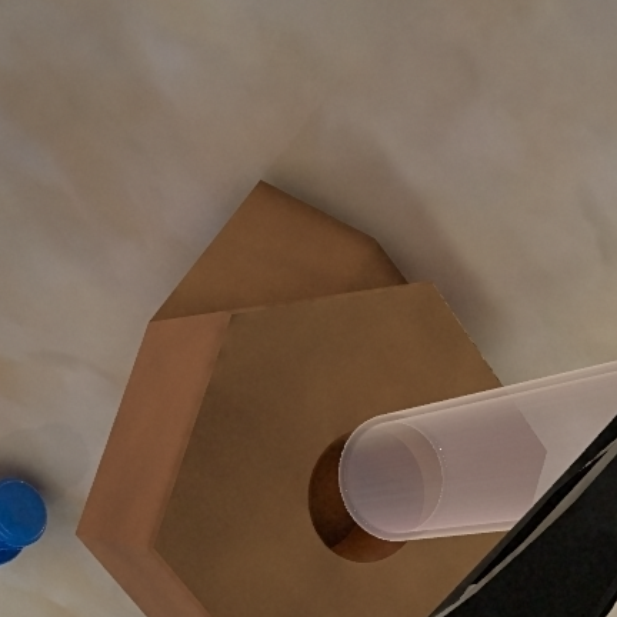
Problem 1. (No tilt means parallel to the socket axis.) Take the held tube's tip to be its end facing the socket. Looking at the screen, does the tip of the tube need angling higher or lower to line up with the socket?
Higher
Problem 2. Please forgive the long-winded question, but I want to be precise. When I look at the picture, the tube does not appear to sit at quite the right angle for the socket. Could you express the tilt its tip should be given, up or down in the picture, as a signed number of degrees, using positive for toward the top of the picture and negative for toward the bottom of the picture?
+6.5°
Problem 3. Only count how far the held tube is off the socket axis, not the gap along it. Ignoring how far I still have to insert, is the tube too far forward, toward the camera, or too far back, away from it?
It's too far back.
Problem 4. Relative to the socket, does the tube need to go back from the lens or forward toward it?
Forward toward the lens, 1.8 mm.
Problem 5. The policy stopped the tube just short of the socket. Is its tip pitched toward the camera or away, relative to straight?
Its tip is pitched away from the camera.
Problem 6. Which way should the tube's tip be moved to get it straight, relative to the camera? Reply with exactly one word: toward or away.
toward
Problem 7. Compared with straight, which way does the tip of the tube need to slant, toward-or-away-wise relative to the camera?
Toward the camera
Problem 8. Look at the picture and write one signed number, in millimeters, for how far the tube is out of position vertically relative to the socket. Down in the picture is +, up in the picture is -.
-2.4 mm
